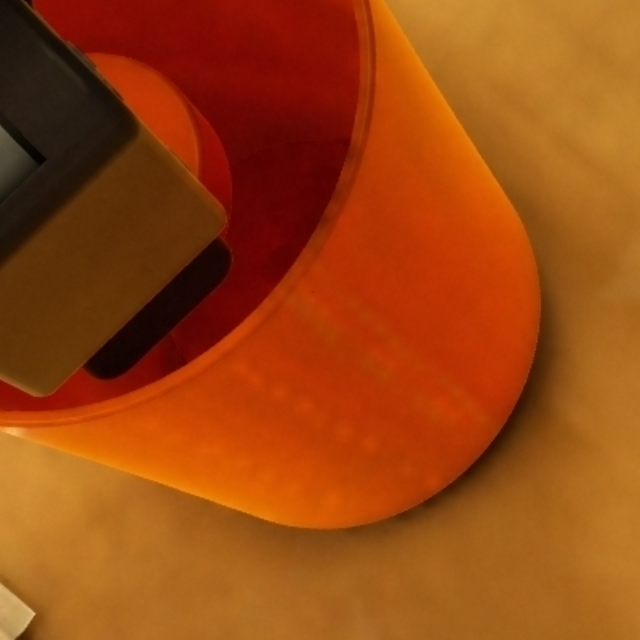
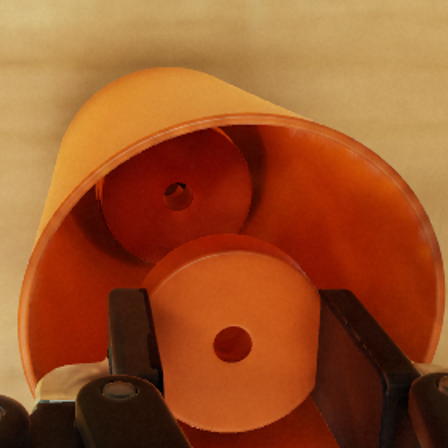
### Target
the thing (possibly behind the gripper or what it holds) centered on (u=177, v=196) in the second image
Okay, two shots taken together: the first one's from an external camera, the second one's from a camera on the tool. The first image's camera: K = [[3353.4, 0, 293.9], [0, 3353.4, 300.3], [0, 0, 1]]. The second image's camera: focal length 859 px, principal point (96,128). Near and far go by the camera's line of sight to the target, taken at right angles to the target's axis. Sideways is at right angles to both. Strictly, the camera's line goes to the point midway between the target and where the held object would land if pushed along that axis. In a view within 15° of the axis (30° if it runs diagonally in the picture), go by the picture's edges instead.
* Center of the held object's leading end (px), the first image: (95,223)
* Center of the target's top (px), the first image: (286,268)
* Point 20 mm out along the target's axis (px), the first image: (223,217)
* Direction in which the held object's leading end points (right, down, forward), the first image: [0.37, 0.40, 0.84]
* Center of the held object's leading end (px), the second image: (223,321)
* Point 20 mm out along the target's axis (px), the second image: (192,228)
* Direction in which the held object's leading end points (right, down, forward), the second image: [-0.03, -0.20, 0.98]
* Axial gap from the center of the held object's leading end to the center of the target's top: 43.4 mm
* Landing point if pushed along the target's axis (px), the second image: (185,234)
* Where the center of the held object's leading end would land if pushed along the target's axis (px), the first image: (244,333)
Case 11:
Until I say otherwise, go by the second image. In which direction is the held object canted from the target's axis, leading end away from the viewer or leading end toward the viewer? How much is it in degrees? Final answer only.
5° away
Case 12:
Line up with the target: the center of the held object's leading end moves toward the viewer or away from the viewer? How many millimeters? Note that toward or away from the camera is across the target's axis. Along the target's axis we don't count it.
10.1 mm toward
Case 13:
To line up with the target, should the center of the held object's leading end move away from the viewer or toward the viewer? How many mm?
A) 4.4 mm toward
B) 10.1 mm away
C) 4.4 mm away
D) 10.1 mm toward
D
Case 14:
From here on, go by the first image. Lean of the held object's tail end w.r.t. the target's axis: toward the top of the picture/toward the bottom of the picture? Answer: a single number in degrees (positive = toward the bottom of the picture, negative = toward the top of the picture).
-5
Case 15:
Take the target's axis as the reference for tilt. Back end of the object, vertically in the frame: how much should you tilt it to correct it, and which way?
5°, down
